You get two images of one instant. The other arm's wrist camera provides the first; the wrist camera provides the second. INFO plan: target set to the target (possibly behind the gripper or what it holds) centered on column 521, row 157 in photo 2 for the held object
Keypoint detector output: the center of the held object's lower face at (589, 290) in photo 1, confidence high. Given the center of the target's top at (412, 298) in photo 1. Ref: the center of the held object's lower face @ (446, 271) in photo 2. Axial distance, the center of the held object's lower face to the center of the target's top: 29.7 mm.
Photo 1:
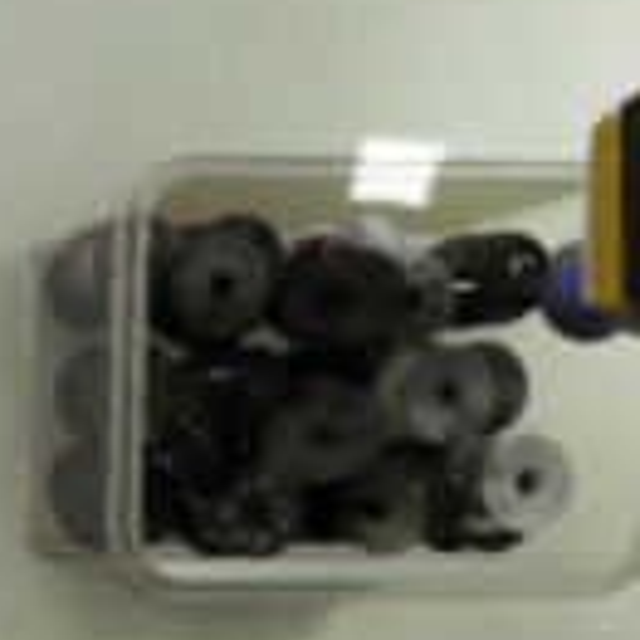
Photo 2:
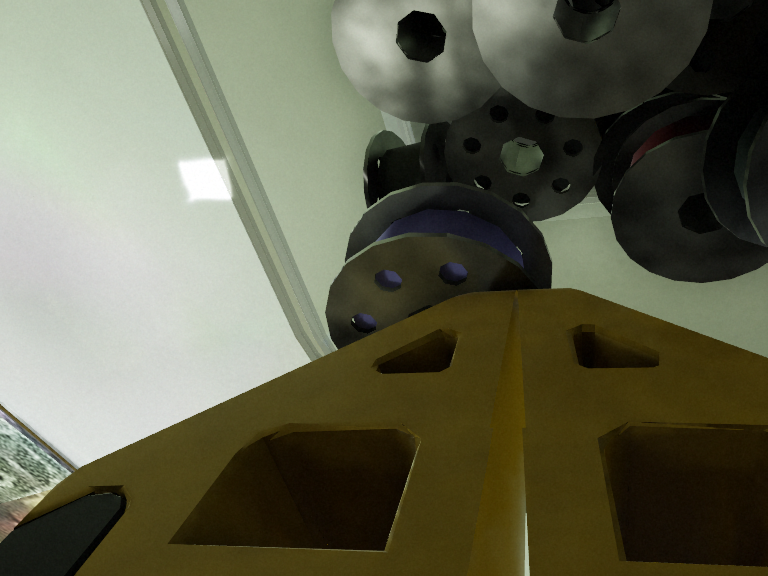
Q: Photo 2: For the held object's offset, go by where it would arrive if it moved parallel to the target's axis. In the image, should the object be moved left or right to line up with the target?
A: Right
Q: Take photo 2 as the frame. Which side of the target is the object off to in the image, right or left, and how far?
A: Left, 5 mm
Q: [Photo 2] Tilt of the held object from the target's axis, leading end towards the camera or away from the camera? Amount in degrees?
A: 1° away
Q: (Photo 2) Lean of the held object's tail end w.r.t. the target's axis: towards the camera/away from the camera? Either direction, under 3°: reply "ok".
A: ok
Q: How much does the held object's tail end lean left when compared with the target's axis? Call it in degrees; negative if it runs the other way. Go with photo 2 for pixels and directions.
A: -4
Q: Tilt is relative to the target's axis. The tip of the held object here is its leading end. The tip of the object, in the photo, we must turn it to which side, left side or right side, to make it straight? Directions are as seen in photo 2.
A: right
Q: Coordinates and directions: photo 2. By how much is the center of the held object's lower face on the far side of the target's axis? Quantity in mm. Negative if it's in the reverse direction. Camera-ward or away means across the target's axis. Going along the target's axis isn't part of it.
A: -2
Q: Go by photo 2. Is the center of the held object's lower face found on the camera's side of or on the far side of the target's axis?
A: camera's side
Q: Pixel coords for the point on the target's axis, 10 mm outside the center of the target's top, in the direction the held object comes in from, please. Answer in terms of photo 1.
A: (463, 289)
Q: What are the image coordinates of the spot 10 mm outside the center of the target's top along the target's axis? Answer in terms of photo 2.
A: (512, 197)
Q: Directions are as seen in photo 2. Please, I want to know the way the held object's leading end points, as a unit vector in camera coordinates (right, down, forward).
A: [0.18, -0.63, 0.76]
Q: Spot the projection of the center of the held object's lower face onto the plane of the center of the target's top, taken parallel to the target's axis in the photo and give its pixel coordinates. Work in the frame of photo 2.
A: (489, 134)
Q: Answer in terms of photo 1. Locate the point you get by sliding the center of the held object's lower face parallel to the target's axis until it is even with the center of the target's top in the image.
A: (427, 316)
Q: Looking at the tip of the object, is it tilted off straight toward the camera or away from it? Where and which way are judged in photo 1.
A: Away
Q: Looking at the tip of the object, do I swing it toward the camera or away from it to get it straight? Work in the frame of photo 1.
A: Toward
